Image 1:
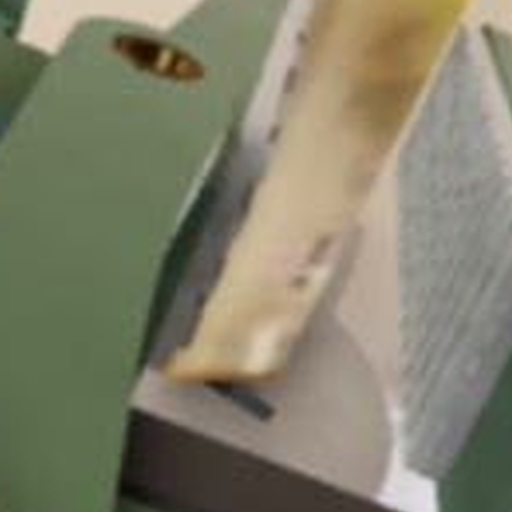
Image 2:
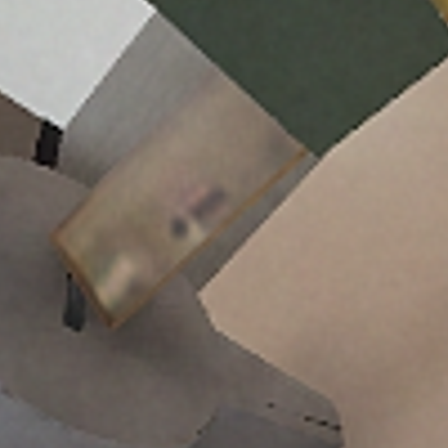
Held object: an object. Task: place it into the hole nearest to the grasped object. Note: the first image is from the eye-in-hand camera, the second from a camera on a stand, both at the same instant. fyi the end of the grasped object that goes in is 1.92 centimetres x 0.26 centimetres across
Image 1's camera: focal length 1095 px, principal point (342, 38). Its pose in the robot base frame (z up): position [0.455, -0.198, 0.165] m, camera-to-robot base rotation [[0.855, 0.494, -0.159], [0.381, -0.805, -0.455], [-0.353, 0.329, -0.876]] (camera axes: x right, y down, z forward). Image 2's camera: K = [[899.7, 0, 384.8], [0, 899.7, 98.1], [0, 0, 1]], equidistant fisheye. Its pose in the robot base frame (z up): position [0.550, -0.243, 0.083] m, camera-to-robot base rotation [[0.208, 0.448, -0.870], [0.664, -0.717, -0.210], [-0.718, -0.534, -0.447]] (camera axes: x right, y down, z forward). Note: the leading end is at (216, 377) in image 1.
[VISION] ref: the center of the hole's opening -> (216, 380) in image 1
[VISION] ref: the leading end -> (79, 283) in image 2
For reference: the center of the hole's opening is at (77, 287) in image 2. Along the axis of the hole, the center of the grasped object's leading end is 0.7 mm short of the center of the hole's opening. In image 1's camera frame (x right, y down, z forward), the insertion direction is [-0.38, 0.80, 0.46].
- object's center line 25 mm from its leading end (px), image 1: (275, 250)
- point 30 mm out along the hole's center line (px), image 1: (286, 240)
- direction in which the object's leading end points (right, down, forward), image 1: [-0.38, 0.85, 0.36]
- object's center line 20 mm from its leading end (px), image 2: (161, 202)
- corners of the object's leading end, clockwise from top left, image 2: (47, 236), (57, 237), (113, 332), (104, 332)
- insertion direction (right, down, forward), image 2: [-0.66, 0.72, 0.21]
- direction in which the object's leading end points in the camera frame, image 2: [-0.72, 0.68, 0.14]
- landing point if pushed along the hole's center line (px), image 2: (77, 286)
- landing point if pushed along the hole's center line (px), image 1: (214, 379)
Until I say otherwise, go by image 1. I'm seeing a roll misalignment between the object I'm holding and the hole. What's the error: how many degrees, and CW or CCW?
40.8° CCW
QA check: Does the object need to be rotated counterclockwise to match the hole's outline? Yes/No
No
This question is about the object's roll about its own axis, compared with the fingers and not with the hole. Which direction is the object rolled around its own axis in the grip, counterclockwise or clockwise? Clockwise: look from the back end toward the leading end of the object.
counterclockwise
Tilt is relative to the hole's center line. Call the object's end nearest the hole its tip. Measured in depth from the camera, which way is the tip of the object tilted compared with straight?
Toward the camera
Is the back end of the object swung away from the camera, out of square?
Yes
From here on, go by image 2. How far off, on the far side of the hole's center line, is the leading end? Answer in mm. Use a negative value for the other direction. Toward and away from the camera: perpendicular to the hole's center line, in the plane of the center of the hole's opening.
0.3
